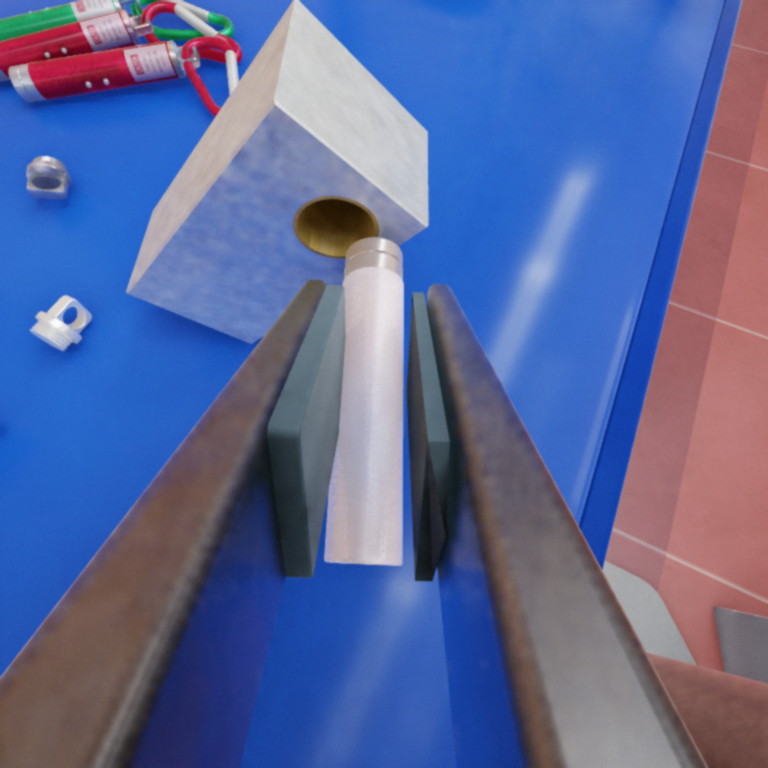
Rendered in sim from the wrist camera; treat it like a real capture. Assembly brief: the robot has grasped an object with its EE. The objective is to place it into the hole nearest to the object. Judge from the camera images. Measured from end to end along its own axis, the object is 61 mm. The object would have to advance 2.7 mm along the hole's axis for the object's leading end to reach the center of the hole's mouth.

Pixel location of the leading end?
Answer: (374, 251)
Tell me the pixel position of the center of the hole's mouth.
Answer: (336, 230)
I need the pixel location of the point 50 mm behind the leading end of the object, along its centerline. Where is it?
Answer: (358, 490)
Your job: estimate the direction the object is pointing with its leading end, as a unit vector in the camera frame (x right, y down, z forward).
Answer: [0.04, -0.92, 0.39]
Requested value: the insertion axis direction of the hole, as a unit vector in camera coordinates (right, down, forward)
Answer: [0.03, -0.91, 0.41]
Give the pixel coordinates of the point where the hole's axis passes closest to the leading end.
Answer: (335, 240)
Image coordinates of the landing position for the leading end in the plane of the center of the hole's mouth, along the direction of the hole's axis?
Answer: (375, 241)
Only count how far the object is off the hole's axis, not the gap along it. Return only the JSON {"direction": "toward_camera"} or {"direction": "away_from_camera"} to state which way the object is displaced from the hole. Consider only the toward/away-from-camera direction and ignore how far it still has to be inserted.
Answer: {"direction": "away_from_camera"}
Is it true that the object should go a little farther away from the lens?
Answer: No
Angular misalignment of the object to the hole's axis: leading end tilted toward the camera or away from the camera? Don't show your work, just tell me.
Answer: toward
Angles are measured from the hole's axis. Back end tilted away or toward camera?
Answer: away
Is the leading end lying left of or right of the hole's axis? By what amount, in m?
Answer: right, 0.008 m
